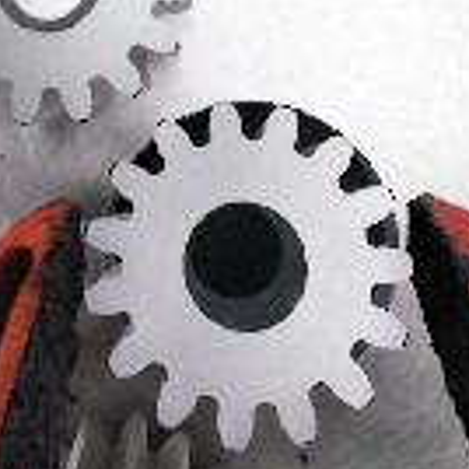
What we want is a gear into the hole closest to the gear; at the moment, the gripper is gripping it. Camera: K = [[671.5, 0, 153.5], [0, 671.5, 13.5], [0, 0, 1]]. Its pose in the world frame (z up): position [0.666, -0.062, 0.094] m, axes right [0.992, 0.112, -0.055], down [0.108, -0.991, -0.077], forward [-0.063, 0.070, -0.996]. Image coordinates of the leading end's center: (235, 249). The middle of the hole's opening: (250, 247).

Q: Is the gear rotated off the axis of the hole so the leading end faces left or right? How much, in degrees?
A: right, 1°
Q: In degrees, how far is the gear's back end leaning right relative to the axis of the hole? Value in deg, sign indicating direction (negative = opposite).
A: -1
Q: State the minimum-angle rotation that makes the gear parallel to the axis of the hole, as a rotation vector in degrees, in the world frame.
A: [10, 2, 0]
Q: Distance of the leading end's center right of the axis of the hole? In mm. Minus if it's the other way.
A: -3.1
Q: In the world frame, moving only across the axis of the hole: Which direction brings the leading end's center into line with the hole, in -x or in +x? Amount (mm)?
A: +x, 3.3 mm
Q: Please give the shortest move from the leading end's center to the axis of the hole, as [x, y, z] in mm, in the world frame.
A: [3.3, -1.5, 0.0]
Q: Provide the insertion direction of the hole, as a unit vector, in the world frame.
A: [0.00, 0.00, -1.00]
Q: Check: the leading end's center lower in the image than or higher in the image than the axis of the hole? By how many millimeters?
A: higher, 1.9 mm
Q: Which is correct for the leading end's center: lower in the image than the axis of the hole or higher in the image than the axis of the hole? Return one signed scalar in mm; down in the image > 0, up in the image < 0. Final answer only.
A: -1.9
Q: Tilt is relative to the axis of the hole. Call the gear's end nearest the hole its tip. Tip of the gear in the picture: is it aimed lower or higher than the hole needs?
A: lower
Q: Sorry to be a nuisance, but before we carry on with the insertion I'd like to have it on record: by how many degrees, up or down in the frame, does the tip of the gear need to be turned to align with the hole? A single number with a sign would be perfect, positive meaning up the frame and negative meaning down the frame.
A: +10°
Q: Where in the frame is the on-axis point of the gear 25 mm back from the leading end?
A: (244, 265)
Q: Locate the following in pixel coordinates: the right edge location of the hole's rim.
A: (398, 249)
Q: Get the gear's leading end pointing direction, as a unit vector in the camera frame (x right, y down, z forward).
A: [0.07, 0.26, 0.96]
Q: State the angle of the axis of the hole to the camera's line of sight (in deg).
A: 15°
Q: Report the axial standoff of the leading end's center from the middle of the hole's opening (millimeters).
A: 8.4 mm
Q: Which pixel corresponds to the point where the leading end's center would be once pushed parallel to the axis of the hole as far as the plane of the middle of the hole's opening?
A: (232, 236)
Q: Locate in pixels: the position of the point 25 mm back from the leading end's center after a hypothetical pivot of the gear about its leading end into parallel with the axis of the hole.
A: (248, 302)
